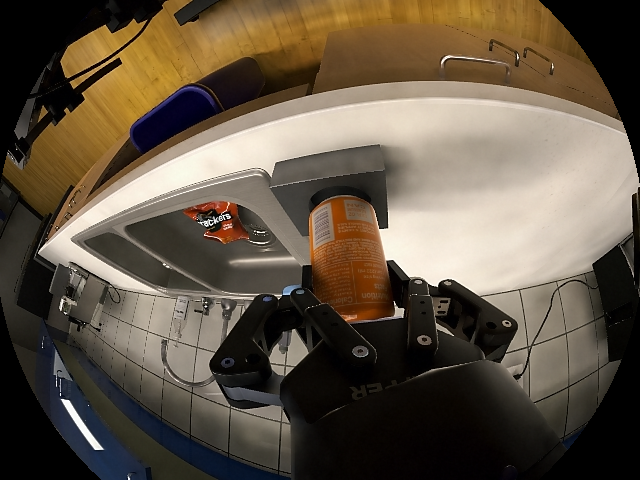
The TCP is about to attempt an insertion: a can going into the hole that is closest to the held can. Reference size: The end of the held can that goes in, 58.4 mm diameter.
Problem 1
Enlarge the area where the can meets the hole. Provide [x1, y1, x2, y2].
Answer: [240, 170, 430, 360]
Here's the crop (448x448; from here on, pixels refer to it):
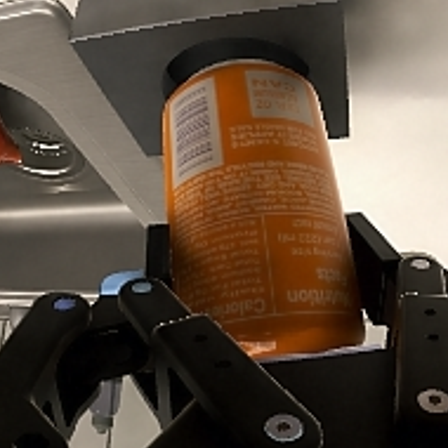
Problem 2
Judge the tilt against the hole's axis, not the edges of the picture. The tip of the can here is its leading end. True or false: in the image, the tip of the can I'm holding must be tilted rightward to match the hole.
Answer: True
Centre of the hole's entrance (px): (237, 89)
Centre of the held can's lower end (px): (239, 100)
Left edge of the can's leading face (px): (174, 105)
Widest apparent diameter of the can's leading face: 129 px
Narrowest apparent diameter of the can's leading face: 78 px
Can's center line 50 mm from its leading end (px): (255, 221)
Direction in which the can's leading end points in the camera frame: [-0.06, -0.86, 0.51]
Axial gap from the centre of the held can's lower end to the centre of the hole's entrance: 5.4 mm
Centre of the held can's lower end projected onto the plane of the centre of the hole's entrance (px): (239, 89)
